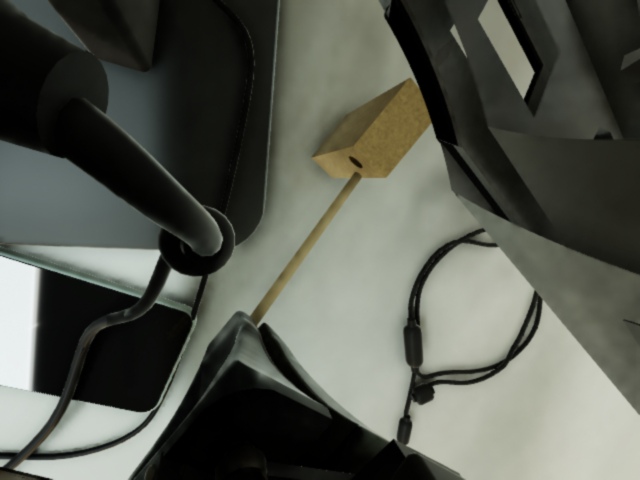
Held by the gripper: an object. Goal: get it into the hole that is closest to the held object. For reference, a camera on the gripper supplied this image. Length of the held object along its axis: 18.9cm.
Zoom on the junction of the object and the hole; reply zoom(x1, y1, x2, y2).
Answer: zoom(300, 140, 400, 240)
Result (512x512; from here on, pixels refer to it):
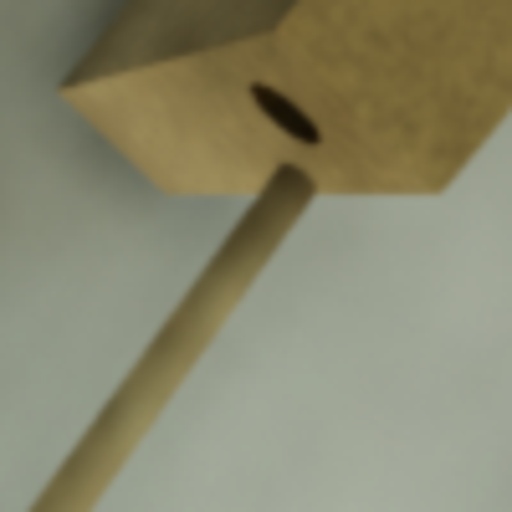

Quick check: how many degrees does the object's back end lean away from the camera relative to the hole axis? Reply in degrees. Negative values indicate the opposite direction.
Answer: -10

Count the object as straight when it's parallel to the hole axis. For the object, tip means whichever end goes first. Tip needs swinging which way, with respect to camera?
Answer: Toward the camera.

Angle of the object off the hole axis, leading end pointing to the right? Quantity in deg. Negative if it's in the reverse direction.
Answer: -3

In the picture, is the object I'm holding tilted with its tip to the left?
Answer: Yes

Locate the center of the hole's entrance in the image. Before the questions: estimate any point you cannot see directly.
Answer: (285, 114)

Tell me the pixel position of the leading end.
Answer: (297, 179)

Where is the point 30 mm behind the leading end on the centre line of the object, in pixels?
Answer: (111, 439)

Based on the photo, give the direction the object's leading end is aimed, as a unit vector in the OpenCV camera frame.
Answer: [0.57, -0.80, 0.19]

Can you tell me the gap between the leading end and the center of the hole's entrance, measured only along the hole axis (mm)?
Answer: 3.1 mm

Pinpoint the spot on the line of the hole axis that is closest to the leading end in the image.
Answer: (262, 141)

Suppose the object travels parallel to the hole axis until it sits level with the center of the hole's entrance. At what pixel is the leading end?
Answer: (319, 153)
